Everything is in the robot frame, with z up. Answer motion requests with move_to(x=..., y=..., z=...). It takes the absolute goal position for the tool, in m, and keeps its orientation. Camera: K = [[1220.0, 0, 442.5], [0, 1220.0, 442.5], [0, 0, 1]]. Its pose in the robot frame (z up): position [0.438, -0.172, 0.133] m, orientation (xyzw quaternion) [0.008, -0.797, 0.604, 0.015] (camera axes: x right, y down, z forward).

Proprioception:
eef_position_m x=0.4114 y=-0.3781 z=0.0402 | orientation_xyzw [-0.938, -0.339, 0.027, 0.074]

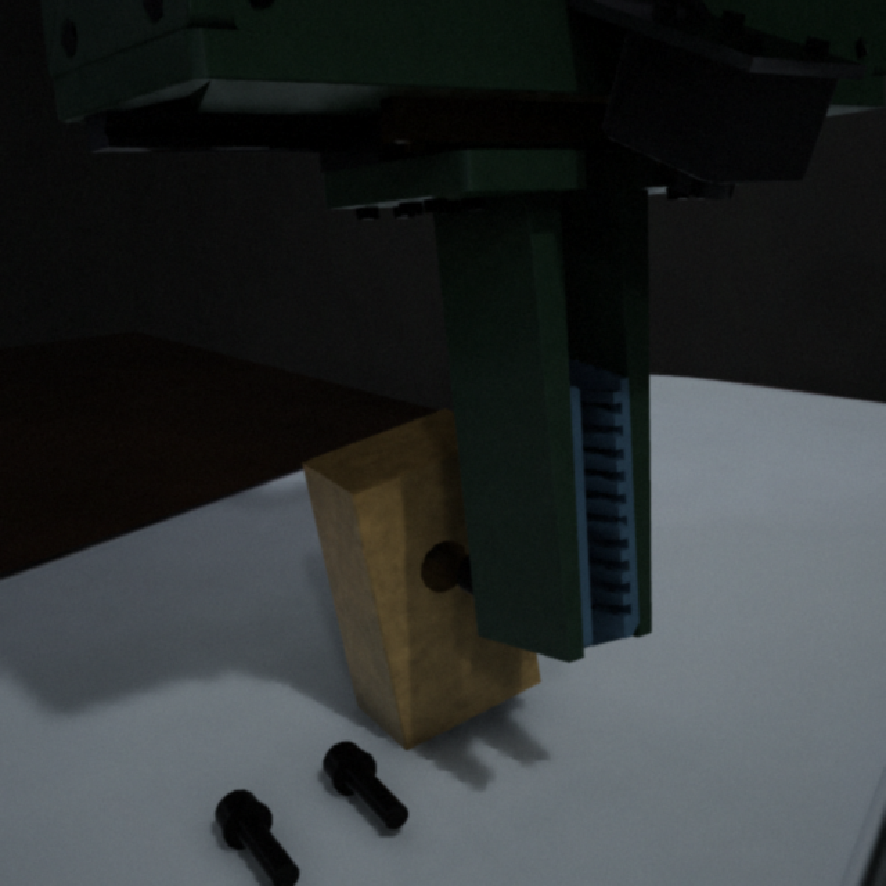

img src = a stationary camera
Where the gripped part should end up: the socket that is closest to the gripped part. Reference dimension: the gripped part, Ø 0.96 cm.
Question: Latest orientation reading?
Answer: [-0.938, -0.339, 0.027, 0.074]
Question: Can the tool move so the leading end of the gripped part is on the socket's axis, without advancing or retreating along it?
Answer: move_to(x=0.4115, y=-0.3781, z=0.0376)
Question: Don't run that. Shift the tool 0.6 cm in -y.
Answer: move_to(x=0.4114, y=-0.3841, z=0.0402)
